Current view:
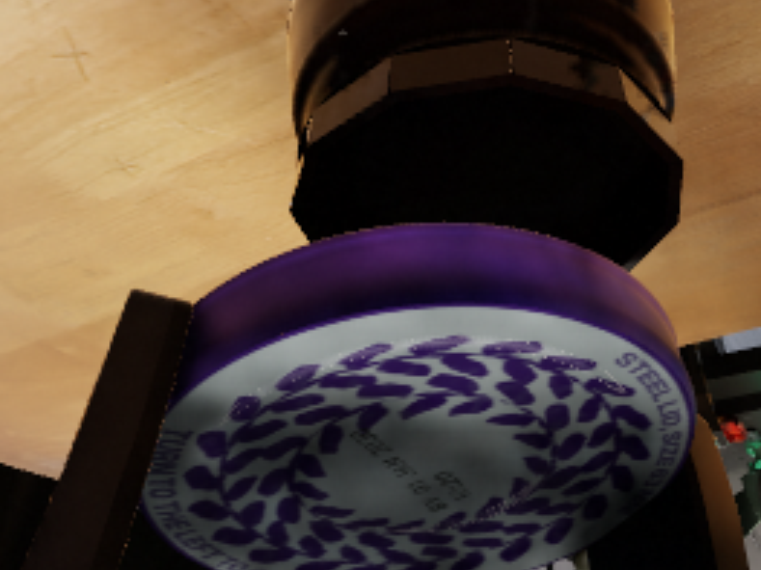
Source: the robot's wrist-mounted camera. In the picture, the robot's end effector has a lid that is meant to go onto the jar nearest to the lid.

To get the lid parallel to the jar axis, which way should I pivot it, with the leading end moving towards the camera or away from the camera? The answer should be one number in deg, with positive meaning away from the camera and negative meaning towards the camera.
-11
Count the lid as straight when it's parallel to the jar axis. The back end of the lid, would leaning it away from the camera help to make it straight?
Yes
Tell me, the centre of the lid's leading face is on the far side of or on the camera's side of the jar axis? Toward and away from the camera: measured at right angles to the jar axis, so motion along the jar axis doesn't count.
Far side
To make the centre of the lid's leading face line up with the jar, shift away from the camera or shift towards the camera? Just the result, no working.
Towards
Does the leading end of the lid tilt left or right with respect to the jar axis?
Left
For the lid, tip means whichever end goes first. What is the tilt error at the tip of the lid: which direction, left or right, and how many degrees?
Left, 6°
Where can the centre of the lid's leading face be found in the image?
(419, 411)
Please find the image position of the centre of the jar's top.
(487, 218)
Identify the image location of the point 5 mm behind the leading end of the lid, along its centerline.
(422, 448)
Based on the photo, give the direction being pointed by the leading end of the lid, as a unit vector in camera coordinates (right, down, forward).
[-0.12, -0.60, 0.79]
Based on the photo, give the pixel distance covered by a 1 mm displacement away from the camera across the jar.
3.8
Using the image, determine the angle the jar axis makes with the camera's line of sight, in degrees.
55
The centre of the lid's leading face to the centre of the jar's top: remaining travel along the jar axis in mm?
29 mm
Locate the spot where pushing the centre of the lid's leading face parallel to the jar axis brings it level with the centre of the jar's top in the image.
(424, 223)
